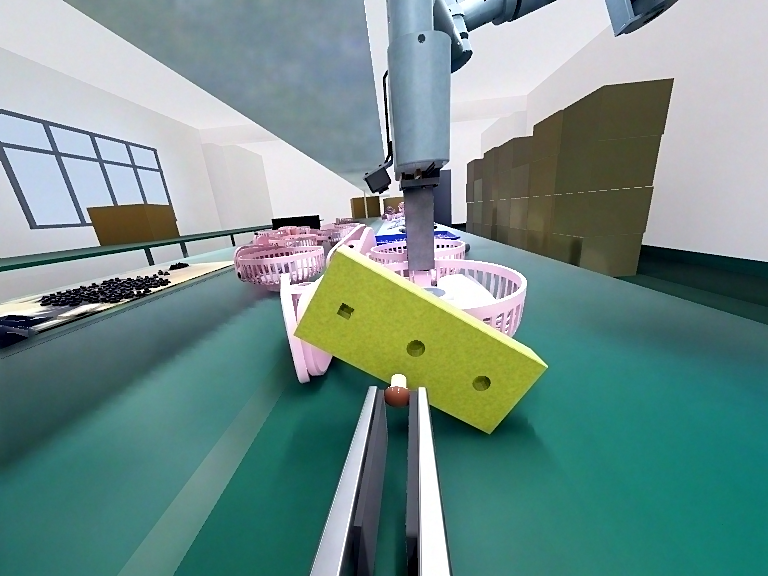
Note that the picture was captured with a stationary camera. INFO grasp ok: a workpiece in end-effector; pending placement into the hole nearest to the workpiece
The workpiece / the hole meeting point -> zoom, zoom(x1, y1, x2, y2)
zoom(350, 310, 460, 420)
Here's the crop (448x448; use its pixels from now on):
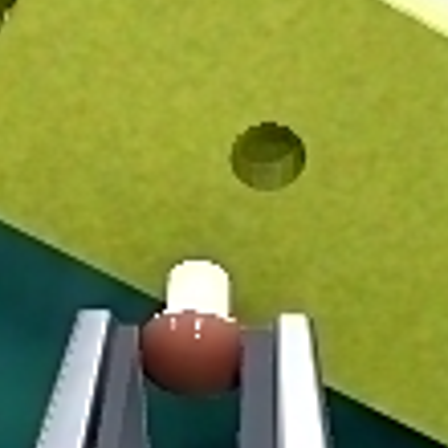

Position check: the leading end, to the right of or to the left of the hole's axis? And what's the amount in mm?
left, 10 mm

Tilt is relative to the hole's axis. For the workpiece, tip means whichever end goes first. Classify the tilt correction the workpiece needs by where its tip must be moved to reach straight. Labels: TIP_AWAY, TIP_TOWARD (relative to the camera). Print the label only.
TIP_AWAY

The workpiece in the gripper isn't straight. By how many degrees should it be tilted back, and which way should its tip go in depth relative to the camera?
13°, tip away from the camera

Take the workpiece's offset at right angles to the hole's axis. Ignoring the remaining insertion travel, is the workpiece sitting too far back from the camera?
Yes.

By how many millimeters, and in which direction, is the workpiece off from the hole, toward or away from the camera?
2 mm away from the camera
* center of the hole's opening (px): (267, 157)
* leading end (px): (199, 281)
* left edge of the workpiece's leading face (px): (169, 282)
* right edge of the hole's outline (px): (306, 154)
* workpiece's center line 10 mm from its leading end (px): (194, 358)
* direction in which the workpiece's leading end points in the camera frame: [0.10, -0.50, 0.86]
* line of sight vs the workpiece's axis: 49 deg
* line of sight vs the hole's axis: 30 deg
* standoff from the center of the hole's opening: 24 mm
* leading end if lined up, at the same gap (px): (285, 263)
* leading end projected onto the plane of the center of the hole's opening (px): (195, 174)
